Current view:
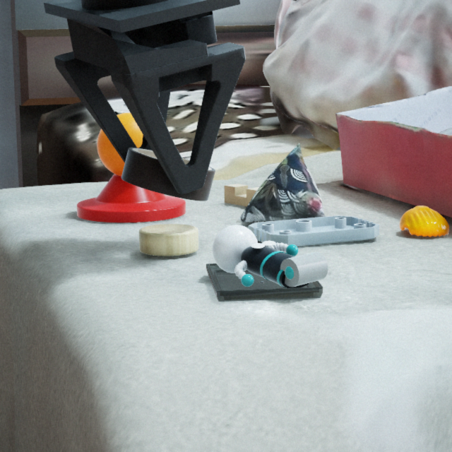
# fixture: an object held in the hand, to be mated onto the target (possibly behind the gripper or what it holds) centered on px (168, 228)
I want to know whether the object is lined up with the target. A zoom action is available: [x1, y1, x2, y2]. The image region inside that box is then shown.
[100, 140, 220, 260]
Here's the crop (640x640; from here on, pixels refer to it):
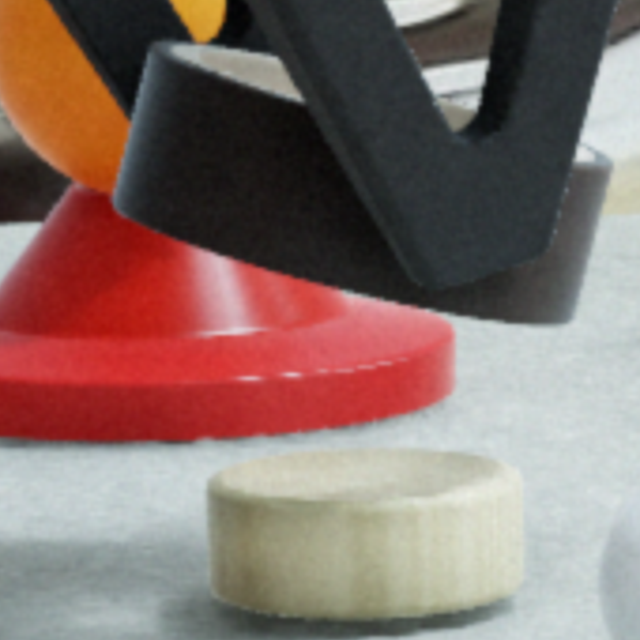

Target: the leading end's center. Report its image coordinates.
(342, 262)

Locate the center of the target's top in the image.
(364, 473)

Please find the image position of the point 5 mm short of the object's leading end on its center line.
(354, 215)

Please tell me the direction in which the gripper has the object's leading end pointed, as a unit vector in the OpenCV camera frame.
[-0.25, 0.96, 0.13]

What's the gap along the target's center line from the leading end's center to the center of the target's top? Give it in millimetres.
20.4 mm

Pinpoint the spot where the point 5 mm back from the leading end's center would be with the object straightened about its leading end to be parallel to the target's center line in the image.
(341, 213)

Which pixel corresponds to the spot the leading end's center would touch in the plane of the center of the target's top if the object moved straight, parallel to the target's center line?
(347, 459)

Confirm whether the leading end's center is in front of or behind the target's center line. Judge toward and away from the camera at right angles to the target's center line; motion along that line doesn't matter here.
Behind

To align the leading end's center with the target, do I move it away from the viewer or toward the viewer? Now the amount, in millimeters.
Toward, 8.7 mm

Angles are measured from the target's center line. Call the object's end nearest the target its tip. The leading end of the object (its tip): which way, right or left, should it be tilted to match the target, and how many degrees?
Right, 16°

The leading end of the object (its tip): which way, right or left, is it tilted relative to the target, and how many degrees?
Left, 16°

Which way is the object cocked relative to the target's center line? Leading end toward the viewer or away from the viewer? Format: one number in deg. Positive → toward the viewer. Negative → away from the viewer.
1

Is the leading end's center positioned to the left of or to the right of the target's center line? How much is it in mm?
Left, 1.6 mm

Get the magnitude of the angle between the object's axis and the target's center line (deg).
16 degrees

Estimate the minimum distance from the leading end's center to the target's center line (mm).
8.8 mm
